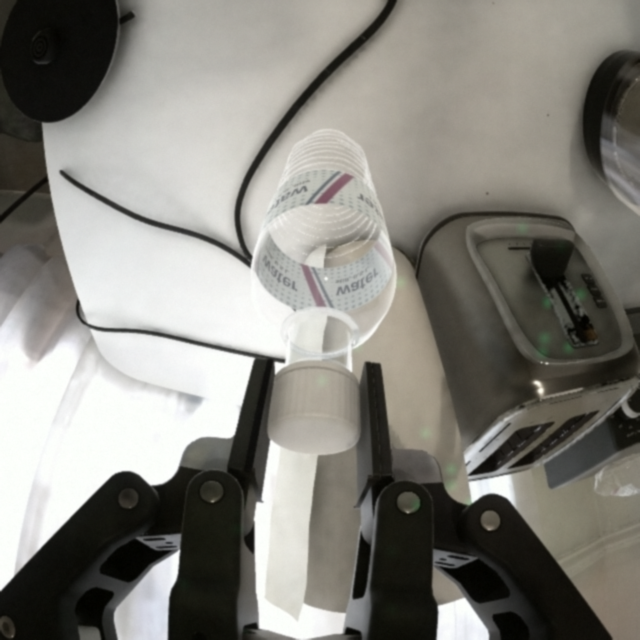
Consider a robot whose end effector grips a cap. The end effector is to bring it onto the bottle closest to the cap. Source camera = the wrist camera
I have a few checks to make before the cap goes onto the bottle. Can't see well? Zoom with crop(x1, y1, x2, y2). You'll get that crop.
crop(230, 340, 360, 470)
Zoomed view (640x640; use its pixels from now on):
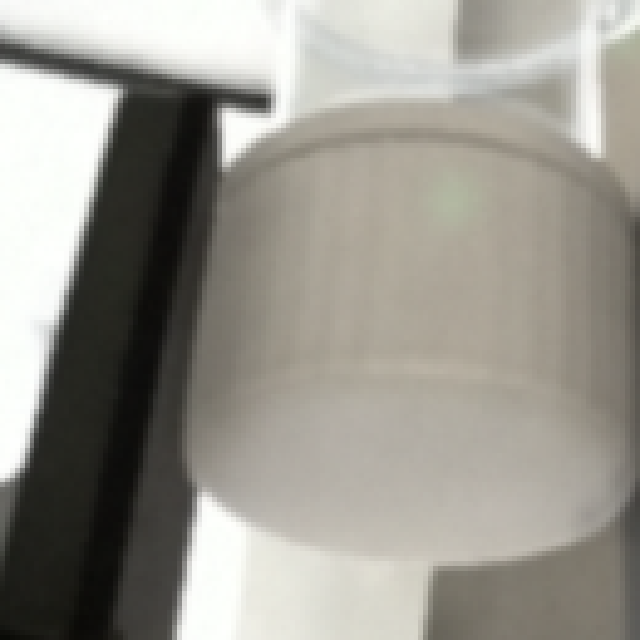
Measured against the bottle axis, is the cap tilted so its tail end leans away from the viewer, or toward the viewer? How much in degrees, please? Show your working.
If it were straight, the cap would be seen about 61° from end-on
It's seen about 55° from end-on
Its tail end leans 61 - 55 = 6° toward the viewer, so its leading end points away from the viewer
Answer: Toward, 6°
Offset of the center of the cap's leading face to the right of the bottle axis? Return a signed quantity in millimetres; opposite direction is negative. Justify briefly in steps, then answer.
Leading end at (422, 234), bottle at (431, 178)
Gap along the axis ≈ 4.6 mm
Pushed straight on, it lands at (425, 173)
Its miss has a component of 5.7 px to the left
Scale that way ≈ 15.05 px/mm
Offset = 5.7 / 15.05 = 0.4 mm
Answer: -0.4
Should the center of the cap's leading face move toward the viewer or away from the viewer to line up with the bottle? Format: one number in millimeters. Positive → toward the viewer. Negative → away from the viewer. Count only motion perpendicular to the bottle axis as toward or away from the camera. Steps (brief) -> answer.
Leading end at (422, 234), bottle at (431, 178)
Gap along the axis ≈ 4.6 mm
Pushed straight on, it lands at (425, 173)
Its miss has a component of 4.5 px toward the viewer
Scale that way ≈ 7.78 px/mm
Offset = 4.5 / 7.78 = 0.6 mm
Answer: -0.6
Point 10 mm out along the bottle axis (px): (424, 312)
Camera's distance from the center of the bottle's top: 10.3 cm
